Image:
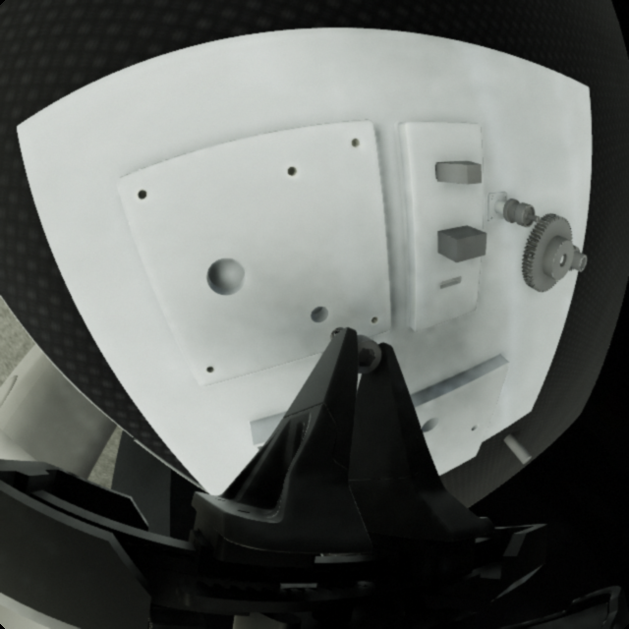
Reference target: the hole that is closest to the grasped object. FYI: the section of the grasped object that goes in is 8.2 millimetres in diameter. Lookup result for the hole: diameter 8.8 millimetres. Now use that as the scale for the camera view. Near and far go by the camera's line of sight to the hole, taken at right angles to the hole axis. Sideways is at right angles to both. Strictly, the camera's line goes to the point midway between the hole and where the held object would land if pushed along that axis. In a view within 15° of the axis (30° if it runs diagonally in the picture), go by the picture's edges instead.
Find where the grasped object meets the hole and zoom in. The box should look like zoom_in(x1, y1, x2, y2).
zoom_in(280, 270, 400, 390)
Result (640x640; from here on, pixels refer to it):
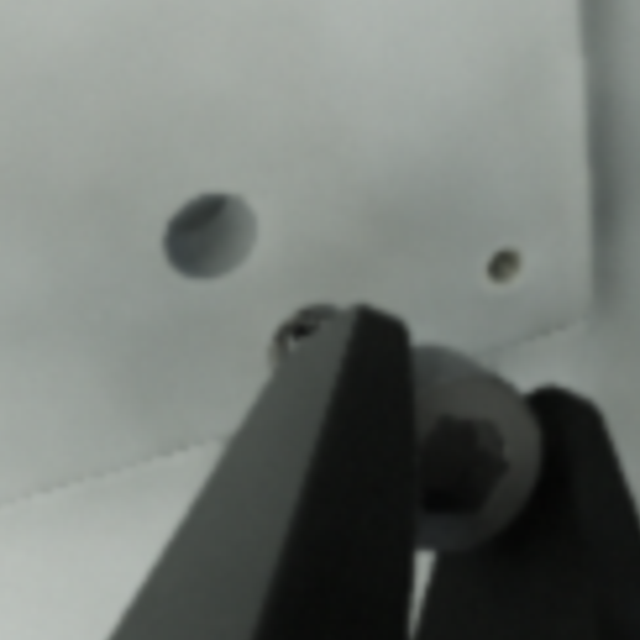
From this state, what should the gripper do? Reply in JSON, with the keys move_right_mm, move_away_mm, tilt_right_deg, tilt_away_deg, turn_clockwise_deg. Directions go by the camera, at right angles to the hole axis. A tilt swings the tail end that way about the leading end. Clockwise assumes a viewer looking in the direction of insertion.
{"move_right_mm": -2.4, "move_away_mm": -1.3, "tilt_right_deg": -8, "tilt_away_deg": 13, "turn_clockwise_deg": 0}
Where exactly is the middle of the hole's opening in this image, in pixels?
(212, 237)
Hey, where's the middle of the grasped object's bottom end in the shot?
(314, 350)
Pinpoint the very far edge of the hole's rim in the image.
(233, 271)
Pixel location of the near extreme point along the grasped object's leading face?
(289, 312)
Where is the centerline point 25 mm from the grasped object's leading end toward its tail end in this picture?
(442, 452)
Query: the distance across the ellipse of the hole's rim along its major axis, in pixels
96 px
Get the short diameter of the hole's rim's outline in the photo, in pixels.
80 px
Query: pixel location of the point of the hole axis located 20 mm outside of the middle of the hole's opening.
(281, 351)
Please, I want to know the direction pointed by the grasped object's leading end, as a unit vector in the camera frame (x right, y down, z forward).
[-0.28, -0.22, 0.94]
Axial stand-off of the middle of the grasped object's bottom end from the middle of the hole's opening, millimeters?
20.6 mm
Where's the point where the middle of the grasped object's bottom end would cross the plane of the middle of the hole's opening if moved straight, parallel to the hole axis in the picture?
(240, 234)
